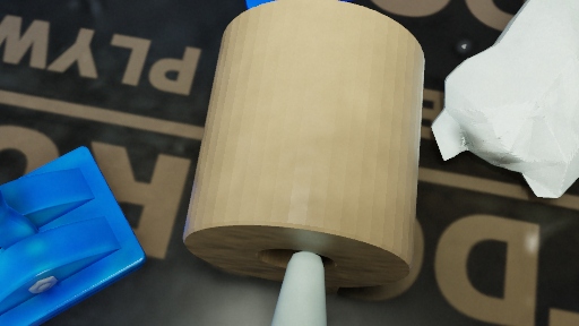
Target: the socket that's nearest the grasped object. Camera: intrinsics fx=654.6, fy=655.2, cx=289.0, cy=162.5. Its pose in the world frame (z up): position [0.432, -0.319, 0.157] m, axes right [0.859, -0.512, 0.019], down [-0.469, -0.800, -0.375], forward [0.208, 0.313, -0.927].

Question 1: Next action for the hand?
Shift the grasped object 1.9 mm left and 7.8 mm away from the camera. Then push it straight in.
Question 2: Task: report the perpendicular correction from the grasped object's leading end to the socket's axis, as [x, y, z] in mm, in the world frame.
[-1.5, 1.2, -7.8]
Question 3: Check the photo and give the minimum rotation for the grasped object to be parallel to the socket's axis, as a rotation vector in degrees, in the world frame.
[0, 0, -1]
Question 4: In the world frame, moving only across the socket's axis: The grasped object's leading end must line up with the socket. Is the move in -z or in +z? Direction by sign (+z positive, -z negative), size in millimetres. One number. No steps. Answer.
-7.8
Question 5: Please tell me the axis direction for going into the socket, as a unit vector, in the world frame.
[0.62, 0.79, 0.00]
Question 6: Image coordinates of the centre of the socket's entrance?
[296, 260]
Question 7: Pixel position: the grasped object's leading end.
[307, 252]
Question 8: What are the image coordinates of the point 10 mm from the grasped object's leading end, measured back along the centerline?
[301, 307]
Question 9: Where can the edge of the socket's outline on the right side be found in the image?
[336, 265]
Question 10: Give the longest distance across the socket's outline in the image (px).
81 px
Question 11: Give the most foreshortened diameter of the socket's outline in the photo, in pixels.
19 px
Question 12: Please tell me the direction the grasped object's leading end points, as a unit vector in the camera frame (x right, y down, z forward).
[0.12, -0.92, 0.38]
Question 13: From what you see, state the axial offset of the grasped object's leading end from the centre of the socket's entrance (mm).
0.3 mm
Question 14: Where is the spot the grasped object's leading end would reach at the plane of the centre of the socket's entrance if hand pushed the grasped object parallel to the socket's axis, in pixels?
[307, 251]
